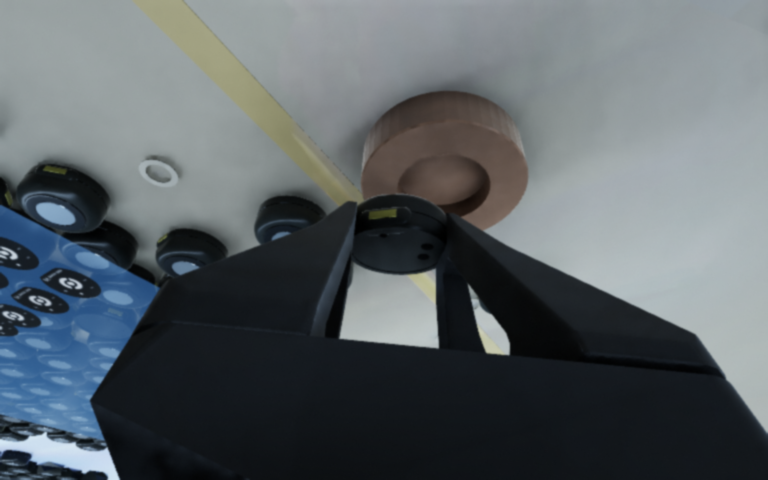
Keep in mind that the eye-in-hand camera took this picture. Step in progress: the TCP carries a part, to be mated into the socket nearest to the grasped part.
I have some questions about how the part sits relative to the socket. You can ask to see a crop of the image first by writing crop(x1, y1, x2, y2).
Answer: crop(180, 70, 470, 360)
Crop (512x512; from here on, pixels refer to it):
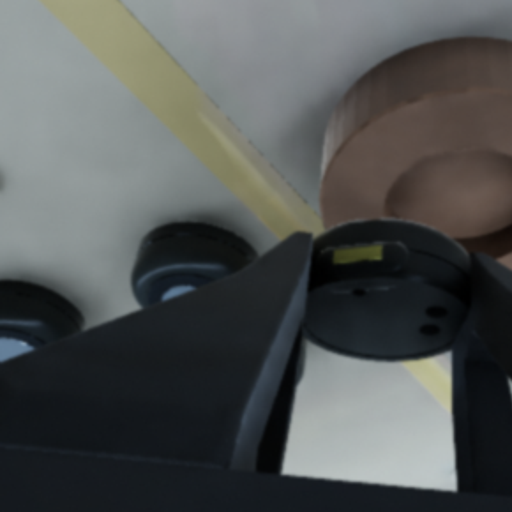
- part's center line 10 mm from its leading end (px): (383, 309)
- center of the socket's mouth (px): (464, 210)
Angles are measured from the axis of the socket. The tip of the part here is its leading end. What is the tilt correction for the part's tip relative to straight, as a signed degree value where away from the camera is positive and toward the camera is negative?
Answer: +9.2°
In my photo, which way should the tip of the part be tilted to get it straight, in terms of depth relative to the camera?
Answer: Away from the camera
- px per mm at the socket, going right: 5.3
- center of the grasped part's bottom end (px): (386, 255)
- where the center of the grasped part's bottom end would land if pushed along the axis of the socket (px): (387, 168)
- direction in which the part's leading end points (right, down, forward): [0.06, -0.87, 0.48]
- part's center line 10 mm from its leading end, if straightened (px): (385, 303)
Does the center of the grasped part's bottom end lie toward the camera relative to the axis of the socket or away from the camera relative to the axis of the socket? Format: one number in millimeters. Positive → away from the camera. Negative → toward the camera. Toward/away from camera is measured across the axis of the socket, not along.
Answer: -11
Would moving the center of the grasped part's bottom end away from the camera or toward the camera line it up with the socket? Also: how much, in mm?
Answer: 11 mm away
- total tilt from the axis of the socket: 9.5°
